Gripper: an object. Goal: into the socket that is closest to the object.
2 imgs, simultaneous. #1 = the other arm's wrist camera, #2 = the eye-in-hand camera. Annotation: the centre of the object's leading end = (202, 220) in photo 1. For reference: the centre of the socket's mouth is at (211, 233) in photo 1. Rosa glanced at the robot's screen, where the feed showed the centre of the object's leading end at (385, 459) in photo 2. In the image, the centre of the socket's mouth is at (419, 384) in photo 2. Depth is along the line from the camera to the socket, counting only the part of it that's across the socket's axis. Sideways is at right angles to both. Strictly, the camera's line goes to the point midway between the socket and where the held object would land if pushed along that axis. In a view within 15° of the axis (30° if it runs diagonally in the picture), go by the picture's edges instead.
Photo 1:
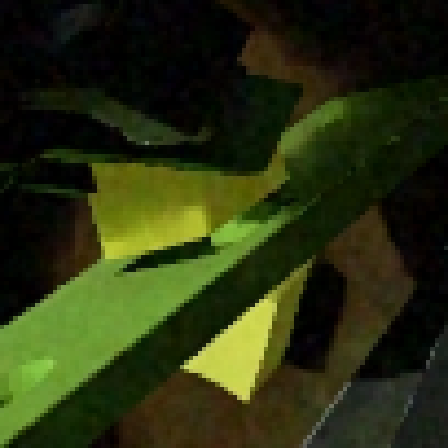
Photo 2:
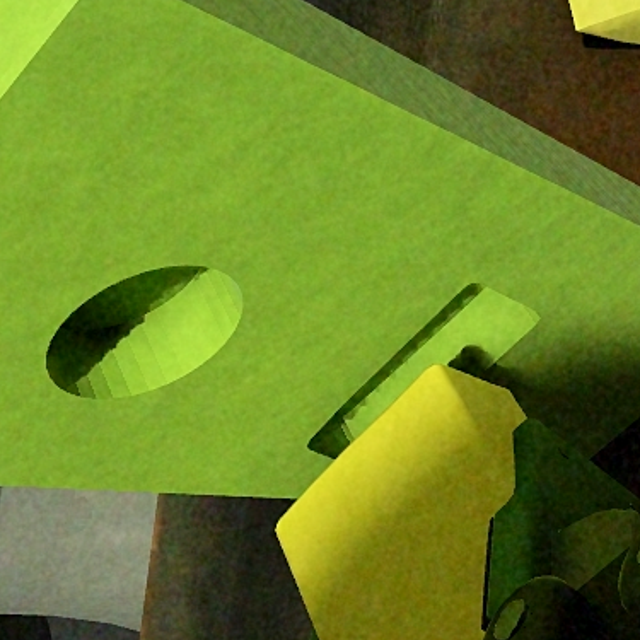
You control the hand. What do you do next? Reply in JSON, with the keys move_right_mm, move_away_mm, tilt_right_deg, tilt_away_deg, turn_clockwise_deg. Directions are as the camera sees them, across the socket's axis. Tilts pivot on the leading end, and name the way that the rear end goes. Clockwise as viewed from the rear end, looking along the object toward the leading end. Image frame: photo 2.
{"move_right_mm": 9.4, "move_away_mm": 2.5, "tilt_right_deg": 0, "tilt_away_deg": 3, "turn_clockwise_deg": 0}

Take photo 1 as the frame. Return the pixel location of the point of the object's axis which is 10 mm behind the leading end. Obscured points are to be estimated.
(193, 189)

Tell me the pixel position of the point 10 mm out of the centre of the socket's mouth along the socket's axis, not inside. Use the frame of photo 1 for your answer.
(205, 201)

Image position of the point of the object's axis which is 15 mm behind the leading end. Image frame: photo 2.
(435, 550)

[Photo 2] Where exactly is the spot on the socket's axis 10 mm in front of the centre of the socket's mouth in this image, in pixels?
(451, 440)

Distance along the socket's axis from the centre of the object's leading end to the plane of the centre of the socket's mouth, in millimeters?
9 mm

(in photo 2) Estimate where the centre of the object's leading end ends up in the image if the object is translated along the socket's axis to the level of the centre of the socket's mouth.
(358, 410)

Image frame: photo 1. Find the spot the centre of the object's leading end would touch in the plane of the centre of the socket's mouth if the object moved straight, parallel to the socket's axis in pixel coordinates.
(207, 247)
